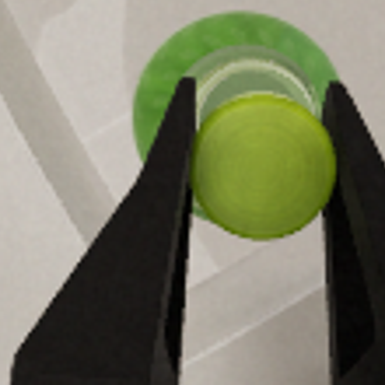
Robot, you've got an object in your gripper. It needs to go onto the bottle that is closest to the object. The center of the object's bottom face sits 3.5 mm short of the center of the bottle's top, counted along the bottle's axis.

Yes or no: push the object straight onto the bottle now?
No. Tilt the object's rear end 3 degrees right, pivoting on its leading end. Move the object 7.3 mm up in the image. Then slide it straight on.
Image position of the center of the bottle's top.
[257, 127]
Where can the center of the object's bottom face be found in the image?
[260, 162]
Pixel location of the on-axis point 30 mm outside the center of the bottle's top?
[273, 136]
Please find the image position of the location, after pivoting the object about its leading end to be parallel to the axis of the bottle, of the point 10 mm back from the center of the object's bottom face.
[265, 167]
